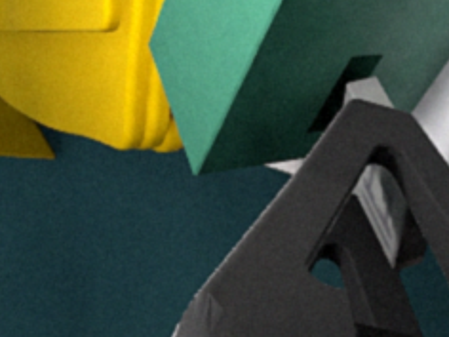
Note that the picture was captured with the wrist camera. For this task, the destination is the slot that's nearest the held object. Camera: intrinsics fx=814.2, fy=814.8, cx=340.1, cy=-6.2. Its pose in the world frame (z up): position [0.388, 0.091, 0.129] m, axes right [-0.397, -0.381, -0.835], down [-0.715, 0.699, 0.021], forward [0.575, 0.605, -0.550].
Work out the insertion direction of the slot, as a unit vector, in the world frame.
[1.00, 0.00, 0.00]

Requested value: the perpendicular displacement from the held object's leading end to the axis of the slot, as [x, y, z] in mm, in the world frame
[0.0, -2.1, 1.8]

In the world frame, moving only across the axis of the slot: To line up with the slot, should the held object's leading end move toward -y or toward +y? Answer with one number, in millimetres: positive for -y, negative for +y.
2

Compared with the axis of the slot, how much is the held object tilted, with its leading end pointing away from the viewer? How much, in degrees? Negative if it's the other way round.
6

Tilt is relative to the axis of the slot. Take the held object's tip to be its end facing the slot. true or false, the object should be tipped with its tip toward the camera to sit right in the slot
true

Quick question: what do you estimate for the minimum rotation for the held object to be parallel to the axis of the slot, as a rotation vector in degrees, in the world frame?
[0, -4, -4]

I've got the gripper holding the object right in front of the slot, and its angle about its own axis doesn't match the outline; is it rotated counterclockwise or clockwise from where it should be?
It's rotated 16° counterclockwise from where it should be.

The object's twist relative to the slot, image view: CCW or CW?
CCW

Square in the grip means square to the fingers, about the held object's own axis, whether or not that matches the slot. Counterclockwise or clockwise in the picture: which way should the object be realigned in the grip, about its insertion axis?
clockwise

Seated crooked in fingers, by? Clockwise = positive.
-16°

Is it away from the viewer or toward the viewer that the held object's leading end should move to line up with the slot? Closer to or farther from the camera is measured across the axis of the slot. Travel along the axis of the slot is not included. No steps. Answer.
Toward

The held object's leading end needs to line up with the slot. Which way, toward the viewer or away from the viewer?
Toward

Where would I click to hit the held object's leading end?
(354, 115)

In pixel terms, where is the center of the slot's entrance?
(343, 94)

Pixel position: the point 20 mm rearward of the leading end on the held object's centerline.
(390, 186)

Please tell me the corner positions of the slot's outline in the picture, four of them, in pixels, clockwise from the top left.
(351, 56), (383, 54), (336, 129), (306, 133)

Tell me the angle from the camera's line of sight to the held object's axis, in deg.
57

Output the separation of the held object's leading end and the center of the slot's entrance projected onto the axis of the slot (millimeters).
4

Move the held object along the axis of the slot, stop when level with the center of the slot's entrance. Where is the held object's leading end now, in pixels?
(346, 99)
